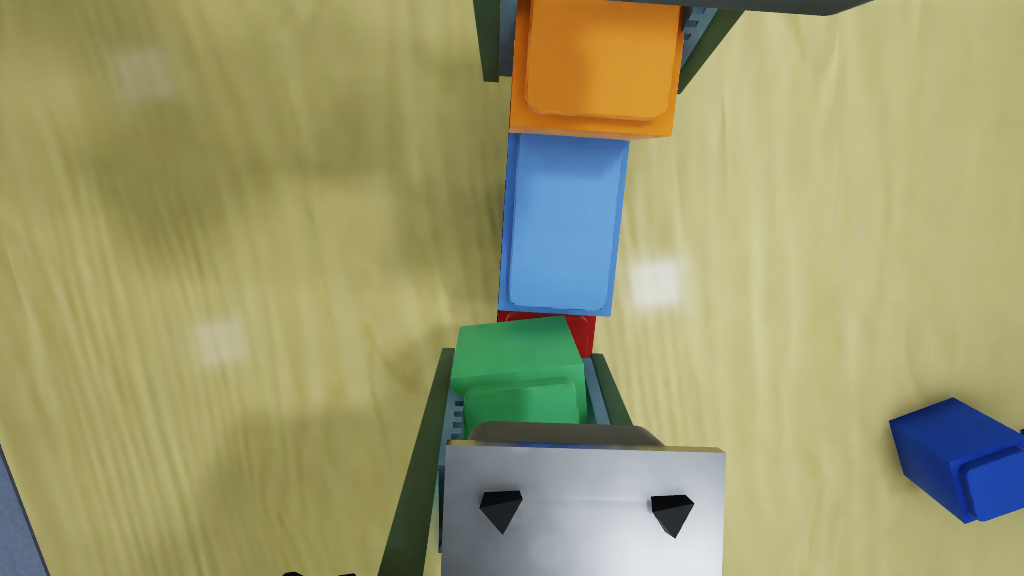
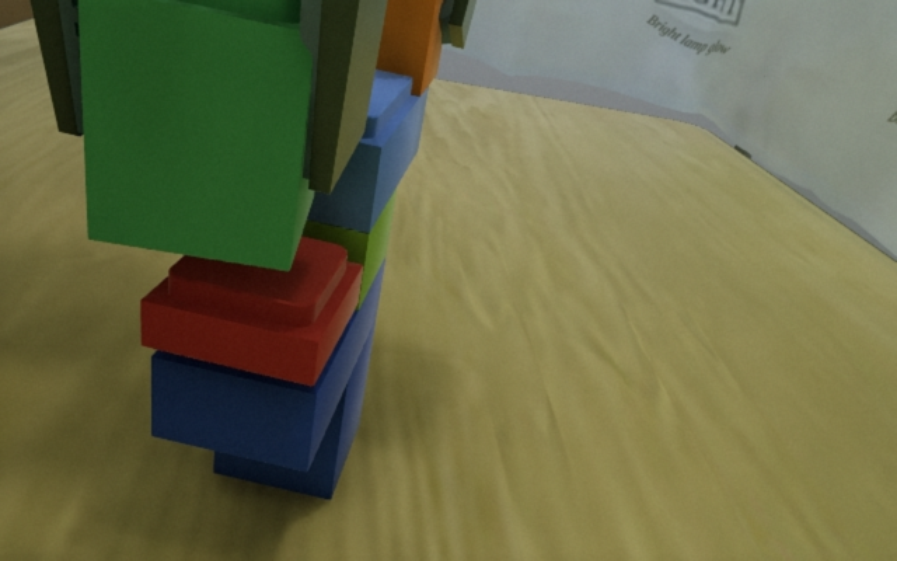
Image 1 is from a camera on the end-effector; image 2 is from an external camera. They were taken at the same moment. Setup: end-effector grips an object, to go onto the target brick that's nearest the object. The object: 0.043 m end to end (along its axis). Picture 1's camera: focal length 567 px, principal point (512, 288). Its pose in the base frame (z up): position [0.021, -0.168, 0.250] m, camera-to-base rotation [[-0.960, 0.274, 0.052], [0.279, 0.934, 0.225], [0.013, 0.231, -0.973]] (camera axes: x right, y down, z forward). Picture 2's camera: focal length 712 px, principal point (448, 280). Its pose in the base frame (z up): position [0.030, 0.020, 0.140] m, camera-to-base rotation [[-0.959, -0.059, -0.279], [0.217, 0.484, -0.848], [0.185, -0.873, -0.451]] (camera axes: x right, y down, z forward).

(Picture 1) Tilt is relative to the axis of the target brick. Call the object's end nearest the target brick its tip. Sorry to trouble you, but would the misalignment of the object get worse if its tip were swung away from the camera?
No

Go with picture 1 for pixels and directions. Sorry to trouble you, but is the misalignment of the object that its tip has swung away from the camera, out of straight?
No

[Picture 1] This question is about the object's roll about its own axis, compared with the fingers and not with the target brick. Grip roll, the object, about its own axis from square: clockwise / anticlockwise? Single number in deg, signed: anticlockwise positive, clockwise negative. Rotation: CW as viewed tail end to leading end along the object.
8.8

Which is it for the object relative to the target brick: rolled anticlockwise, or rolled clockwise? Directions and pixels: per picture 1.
Anticlockwise

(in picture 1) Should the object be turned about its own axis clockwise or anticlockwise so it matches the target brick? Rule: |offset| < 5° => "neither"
Clockwise

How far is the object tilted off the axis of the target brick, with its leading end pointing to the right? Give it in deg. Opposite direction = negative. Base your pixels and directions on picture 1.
-1.0

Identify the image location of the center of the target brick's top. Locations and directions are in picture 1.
(545, 356)

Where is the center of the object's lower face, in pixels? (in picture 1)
(517, 369)

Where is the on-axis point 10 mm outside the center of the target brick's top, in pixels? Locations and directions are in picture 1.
(547, 367)

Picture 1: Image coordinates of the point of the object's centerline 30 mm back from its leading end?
(521, 414)

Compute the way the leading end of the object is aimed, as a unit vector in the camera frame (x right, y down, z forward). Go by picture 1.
[-0.03, -0.26, 0.97]

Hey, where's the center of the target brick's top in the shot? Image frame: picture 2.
(264, 258)

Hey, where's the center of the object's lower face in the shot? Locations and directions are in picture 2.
(214, 215)

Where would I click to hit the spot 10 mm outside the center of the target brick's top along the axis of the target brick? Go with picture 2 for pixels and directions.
(268, 209)

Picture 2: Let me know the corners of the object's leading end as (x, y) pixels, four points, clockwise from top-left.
(152, 169), (314, 197), (289, 272), (86, 240)

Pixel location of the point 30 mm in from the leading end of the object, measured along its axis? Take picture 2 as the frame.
(223, 48)

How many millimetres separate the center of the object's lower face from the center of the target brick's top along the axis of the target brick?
7 mm

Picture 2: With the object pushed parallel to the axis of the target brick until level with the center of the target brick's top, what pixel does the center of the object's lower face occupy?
(213, 252)

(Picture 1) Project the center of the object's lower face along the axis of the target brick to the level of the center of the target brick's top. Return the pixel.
(516, 360)

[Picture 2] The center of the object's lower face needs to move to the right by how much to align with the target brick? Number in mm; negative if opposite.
9

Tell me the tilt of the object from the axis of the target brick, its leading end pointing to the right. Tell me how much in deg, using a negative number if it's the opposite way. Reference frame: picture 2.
-0.7

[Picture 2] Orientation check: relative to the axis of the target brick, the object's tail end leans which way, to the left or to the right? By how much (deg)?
Right, 0.7°
